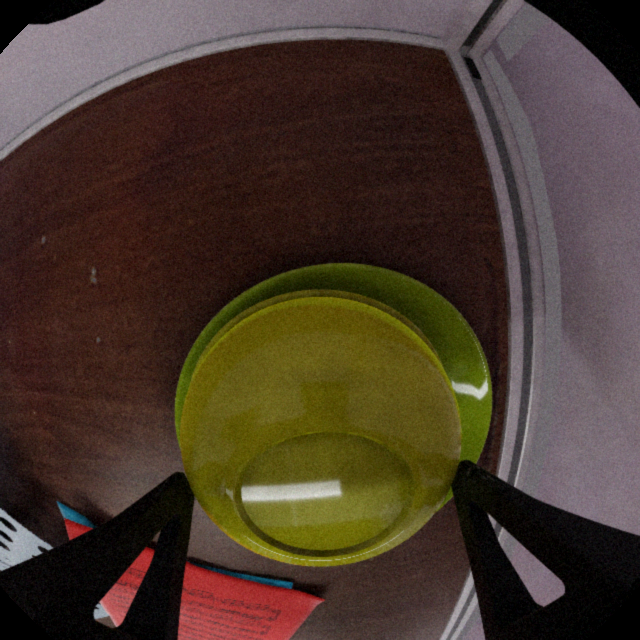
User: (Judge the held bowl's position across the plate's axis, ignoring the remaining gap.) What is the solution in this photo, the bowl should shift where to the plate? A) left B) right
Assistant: B
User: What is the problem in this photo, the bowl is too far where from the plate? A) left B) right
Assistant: A
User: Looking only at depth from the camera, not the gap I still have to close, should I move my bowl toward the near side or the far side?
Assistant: Toward the far side.
